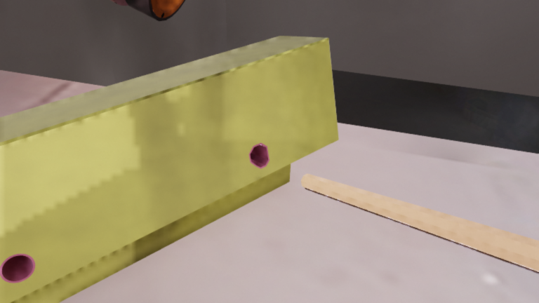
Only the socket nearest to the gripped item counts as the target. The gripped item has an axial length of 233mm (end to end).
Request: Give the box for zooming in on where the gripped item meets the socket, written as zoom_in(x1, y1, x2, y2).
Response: zoom_in(210, 110, 370, 270)
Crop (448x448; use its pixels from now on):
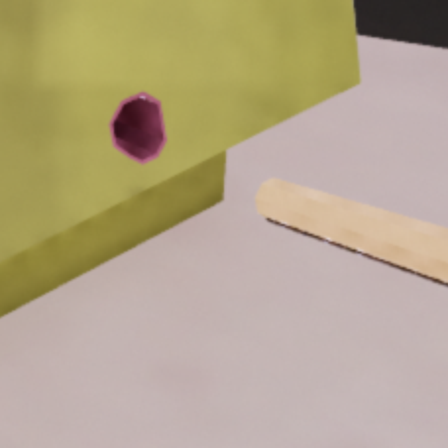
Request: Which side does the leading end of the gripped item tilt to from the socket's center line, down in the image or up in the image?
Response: down
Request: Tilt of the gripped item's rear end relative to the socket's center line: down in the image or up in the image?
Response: up
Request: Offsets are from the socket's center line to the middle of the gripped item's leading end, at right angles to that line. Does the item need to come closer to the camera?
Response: Yes.
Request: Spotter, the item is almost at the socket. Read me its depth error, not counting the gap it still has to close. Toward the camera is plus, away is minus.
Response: -4.7 mm
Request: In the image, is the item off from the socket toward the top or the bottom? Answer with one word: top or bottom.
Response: bottom
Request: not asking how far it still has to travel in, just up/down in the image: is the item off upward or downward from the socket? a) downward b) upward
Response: a
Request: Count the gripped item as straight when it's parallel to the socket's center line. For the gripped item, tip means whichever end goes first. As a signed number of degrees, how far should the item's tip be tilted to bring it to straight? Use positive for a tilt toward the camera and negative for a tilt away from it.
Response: +3°
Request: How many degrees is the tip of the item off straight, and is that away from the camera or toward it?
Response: 3°, away from the camera
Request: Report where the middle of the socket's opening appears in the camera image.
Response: (138, 130)
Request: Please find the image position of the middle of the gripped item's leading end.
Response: (270, 202)
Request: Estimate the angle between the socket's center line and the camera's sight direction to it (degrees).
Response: 39
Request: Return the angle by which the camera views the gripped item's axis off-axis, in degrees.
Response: 43
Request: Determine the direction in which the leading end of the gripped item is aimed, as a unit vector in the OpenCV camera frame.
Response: [-0.59, -0.16, 0.79]
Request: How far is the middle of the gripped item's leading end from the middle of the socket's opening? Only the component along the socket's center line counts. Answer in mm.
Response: 20.4 mm
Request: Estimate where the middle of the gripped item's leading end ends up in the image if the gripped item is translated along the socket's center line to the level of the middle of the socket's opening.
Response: (159, 155)
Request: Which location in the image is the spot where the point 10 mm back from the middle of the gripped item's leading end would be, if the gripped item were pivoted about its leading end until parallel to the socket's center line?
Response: (334, 229)
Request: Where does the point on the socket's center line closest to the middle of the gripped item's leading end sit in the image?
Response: (249, 175)
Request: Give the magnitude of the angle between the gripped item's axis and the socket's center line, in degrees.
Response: 5
